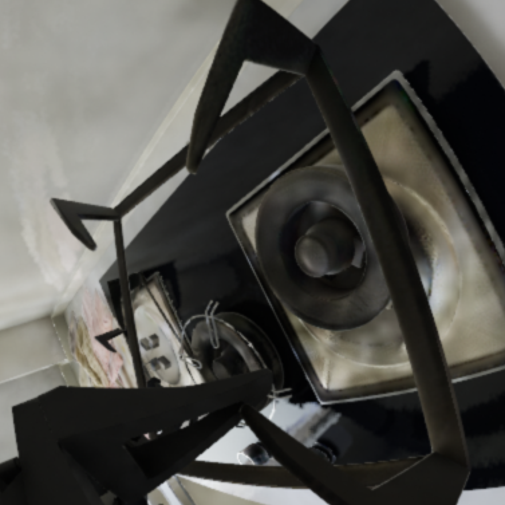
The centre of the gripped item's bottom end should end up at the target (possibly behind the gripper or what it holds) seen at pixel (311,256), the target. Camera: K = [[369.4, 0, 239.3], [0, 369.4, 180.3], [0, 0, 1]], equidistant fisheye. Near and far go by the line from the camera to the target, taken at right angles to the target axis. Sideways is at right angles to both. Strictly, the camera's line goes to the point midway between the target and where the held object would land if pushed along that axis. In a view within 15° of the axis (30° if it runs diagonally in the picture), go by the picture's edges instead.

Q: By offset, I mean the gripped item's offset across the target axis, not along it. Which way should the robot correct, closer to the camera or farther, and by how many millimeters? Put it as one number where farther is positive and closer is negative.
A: -6.4 mm

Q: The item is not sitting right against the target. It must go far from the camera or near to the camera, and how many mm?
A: Near to the camera, by 6.4 mm.

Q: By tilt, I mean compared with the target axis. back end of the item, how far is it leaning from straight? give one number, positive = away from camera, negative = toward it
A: -12°

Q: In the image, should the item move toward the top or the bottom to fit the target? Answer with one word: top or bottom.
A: top

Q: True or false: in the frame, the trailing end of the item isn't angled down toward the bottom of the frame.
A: True

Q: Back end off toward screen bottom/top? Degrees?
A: Toward screen top, 15°
